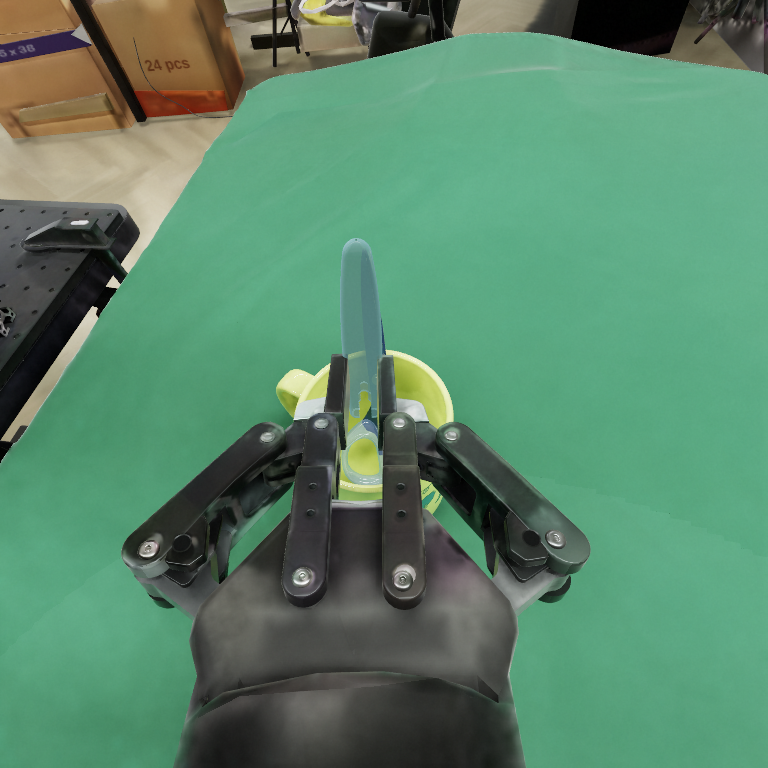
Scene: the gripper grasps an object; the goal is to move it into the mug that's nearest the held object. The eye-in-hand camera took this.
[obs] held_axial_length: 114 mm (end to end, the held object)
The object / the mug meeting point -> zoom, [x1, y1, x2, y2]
[230, 280, 530, 580]
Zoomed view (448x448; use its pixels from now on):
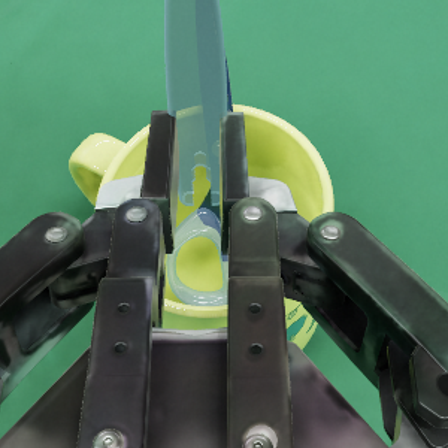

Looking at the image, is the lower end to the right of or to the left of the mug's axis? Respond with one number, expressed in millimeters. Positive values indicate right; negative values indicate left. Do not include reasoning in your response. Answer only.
-3.4

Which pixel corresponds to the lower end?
(202, 198)

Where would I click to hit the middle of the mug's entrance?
(212, 198)

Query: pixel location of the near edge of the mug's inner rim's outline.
(239, 302)

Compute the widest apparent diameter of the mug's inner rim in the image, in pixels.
223

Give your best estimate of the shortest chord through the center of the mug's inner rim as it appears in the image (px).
195

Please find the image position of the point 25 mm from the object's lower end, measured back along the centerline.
(200, 161)

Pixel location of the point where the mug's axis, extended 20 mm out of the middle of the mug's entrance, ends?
(205, 170)

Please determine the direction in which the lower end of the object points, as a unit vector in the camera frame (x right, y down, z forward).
[-0.01, 0.53, 0.85]

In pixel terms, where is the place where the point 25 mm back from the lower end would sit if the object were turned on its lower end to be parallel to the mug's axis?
(192, 161)

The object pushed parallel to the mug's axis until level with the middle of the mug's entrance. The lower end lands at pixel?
(203, 200)
